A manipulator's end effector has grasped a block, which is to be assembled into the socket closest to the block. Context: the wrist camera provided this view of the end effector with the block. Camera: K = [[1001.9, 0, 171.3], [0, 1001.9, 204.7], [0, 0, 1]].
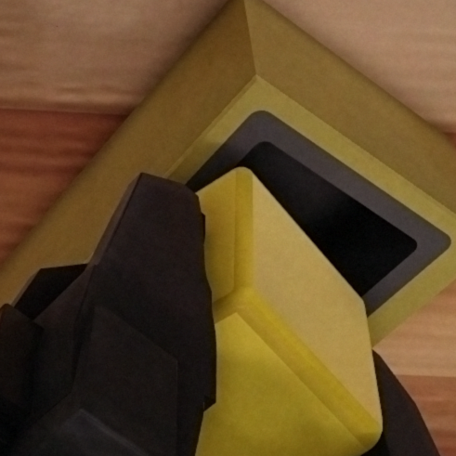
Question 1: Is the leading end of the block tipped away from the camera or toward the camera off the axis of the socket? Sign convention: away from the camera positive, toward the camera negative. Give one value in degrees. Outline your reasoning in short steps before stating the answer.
Leading end at (227, 277)
20 mm back along its center line: (223, 372)
If it were straight, that would be at (236, 377)
The difference has a component of 5.6 px toward the camera
At about 5.51 px/mm, that's 5.6 / 5.51 = 1.0 mm
Its tail end leans asin(1.0 / 20) = 3° that way, so its leading end points away from the camera
Final answer: +3
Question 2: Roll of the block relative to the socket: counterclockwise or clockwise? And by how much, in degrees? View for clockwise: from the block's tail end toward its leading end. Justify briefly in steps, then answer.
Across its leading end, its midline runs from (152, 320) to (308, 230)
Matched to the socket, that would run from (168, 333) to (291, 216)
So it's rolled about 14° clockwise
Final answer: Clockwise, 14°
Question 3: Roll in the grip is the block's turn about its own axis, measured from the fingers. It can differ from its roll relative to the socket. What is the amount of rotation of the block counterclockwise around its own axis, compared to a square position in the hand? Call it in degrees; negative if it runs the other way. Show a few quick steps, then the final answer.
Across its leading end, its midline runs from (152, 320) to (308, 230)
Square in the fingers, that would run from (162, 329) to (298, 221)
So it's rolled about 9° clockwise
Final answer: -9
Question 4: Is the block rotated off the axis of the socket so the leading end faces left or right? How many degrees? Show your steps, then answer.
Leading end at (227, 277)
20 mm back along its center line: (223, 372)
If it were straight, that would be at (236, 377)
The difference has a component of 11.6 px left
At about 7.76 px/mm, that's 11.6 / 7.76 = 1.5 mm
Its tail end leans asin(1.5 / 20) = 4° that way, so its leading end points right
Final answer: Right, 4°
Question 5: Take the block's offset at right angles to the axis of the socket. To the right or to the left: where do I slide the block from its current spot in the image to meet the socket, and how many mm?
To the right, 7.5 mm
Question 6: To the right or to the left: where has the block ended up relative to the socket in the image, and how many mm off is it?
To the left, 7.5 mm
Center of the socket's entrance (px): (276, 258)
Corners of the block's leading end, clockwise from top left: (87, 256), (244, 157), (366, 298), (212, 380)
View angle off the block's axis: 38°
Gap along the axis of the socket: 4.2 mm
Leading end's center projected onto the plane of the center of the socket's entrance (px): (225, 259)
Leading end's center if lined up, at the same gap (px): (279, 276)
